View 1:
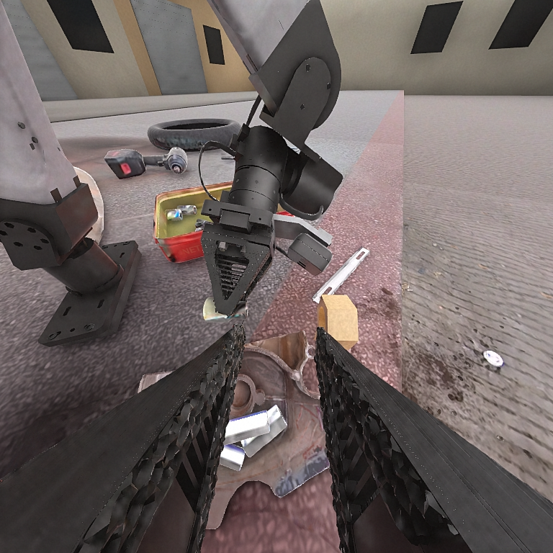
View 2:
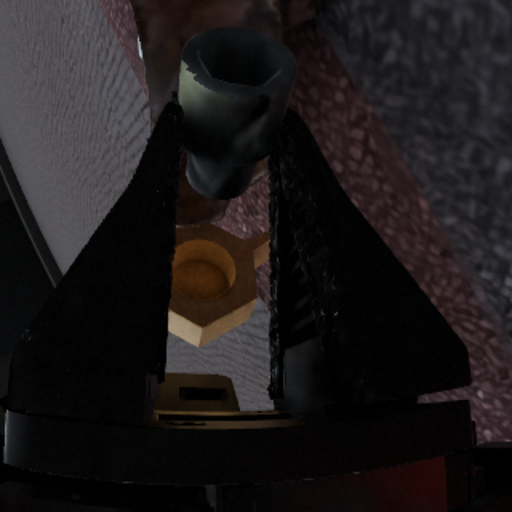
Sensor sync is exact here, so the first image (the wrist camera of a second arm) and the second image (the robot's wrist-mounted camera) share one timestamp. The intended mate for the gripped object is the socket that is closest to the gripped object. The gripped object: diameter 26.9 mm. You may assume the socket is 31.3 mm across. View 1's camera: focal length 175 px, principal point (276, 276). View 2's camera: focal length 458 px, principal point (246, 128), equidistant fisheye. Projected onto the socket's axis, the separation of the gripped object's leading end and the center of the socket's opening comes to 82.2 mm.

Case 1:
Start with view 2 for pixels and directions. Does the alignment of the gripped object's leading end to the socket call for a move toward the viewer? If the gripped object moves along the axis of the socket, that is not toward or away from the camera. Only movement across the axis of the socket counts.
no

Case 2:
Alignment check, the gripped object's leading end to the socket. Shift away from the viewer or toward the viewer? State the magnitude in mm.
away, 9.8 mm

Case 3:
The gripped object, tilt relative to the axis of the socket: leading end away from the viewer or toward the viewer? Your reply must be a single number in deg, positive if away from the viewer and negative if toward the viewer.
-1
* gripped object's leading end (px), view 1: (246, 310)
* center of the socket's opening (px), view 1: (321, 321)
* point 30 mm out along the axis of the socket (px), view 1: (294, 320)
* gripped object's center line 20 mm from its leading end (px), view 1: (228, 309)
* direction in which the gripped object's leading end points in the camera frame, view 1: [1.00, 0.01, -0.03]
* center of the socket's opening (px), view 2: (200, 269)
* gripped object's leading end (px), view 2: (219, 174)
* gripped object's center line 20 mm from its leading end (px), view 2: (227, 126)
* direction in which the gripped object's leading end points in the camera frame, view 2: [-0.15, 0.70, 0.70]
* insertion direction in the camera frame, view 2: [-0.15, 0.69, 0.71]
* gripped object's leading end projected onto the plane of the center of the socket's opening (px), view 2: (199, 288)
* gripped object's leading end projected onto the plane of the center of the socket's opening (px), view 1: (321, 312)
